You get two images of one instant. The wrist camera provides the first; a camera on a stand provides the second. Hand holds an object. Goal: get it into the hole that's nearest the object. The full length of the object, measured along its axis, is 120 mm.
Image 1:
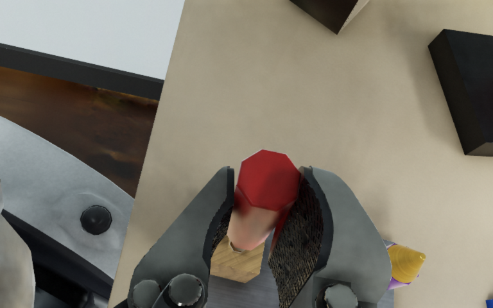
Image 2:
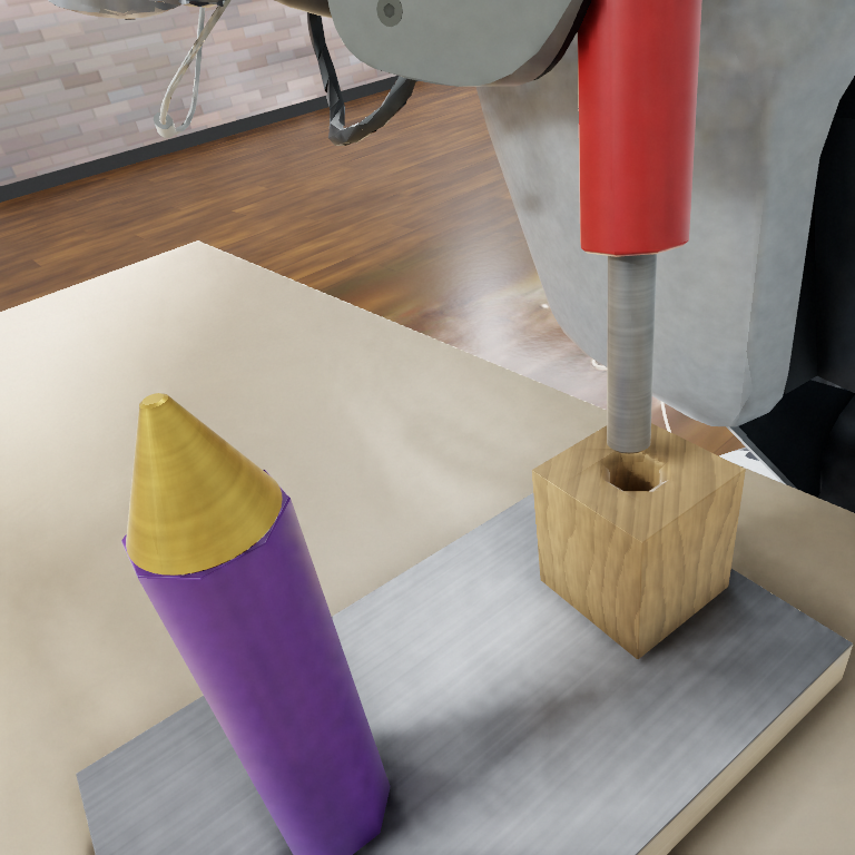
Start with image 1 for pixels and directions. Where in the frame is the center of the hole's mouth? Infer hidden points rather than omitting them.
[239, 242]

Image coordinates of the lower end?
[240, 243]

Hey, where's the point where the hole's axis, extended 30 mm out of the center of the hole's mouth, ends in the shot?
[252, 228]

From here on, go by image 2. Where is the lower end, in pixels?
[628, 445]

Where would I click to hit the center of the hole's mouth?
[634, 469]

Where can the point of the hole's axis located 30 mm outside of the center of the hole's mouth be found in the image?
[638, 339]

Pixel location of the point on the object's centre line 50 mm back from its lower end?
[633, 187]

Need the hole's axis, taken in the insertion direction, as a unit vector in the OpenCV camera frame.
[0.15, 0.81, 0.56]

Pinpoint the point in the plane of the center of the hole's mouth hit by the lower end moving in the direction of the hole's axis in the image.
[628, 464]

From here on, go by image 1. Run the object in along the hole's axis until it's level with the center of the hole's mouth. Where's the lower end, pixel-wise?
[238, 245]

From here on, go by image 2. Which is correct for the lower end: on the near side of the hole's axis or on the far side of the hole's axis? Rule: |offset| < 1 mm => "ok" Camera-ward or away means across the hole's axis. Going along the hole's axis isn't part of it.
far side

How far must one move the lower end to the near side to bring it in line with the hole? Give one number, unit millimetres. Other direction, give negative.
+1.4

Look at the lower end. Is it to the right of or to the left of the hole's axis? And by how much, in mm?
left, 1.4 mm

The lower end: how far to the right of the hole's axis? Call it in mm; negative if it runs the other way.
-1.4

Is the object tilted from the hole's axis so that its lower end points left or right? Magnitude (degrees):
0 degrees

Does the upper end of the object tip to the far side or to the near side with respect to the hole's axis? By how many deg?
far side, 10 degrees

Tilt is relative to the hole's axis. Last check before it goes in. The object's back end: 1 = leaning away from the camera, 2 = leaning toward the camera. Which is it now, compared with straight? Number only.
1
